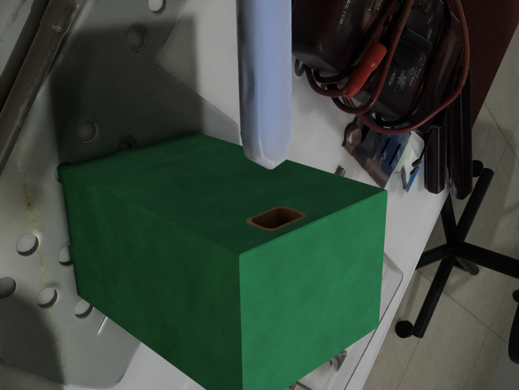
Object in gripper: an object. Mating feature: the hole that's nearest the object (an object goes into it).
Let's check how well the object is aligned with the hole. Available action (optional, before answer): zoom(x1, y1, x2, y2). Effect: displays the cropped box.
zoom(120, 0, 440, 320)
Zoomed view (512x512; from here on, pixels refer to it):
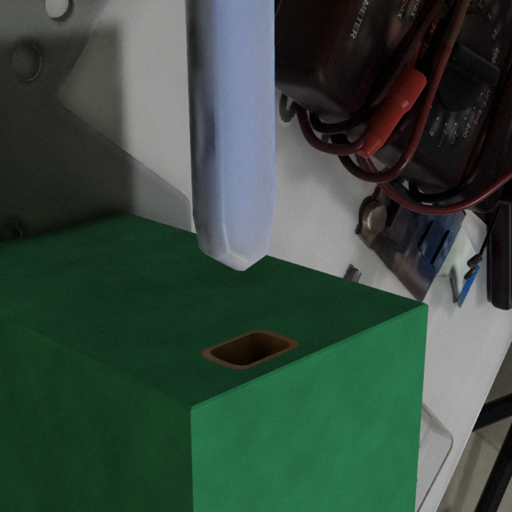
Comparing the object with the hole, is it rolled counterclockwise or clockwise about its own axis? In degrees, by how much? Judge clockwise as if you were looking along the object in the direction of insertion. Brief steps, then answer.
Across its leading end, its midline runs from [222, 270] to [252, 264]
Matched to the hole, that would run from [224, 271] to [249, 263]
So it's rolled about 12° clockwise
=> clockwise, 12 deg
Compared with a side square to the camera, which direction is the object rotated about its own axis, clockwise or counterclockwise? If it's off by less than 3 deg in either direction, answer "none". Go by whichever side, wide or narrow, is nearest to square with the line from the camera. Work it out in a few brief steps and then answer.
Across its leading end, its midline runs from [222, 270] to [252, 264]
Square to the camera, that would run from [219, 267] to [255, 267]
So it's rolled about 32° counterclockwise
=> counterclockwise
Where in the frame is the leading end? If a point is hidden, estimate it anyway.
[237, 267]
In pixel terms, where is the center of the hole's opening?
[250, 348]
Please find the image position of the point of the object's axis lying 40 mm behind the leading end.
[231, 32]
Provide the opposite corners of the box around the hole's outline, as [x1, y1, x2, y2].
[210, 332, 289, 365]
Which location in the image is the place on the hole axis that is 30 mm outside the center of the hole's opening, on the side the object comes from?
[249, 188]
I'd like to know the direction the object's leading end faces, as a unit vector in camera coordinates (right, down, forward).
[0.03, 0.93, 0.36]
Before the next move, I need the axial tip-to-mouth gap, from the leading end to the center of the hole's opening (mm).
15.9 mm
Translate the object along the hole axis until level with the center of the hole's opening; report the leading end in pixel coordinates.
[238, 349]
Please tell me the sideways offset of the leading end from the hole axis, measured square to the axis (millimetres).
2.3 mm
